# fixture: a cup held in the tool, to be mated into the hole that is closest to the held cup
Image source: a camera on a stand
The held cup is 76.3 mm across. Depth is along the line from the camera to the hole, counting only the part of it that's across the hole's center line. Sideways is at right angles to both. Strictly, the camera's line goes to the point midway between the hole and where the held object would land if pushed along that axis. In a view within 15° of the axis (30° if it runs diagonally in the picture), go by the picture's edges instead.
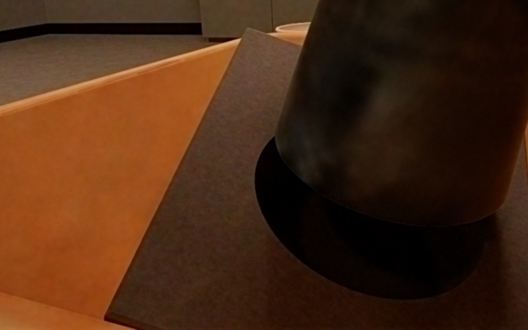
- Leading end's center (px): (389, 153)
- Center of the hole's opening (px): (371, 197)
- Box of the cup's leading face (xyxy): [274, 96, 508, 228]
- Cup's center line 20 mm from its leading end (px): (406, 99)
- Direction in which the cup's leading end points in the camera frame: [-0.14, 0.82, 0.55]
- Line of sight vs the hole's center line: 46.2°
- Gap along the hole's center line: 10.4 mm
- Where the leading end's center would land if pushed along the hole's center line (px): (379, 174)
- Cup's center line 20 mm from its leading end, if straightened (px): (412, 107)
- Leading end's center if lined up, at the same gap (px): (382, 175)

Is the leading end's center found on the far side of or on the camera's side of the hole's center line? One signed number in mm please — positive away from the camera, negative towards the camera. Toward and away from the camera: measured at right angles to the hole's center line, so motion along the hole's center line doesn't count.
+11.6

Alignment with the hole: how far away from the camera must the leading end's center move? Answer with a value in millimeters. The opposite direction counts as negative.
-11.6

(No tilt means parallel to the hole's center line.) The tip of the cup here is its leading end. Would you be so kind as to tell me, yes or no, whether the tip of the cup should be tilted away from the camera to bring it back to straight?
Yes
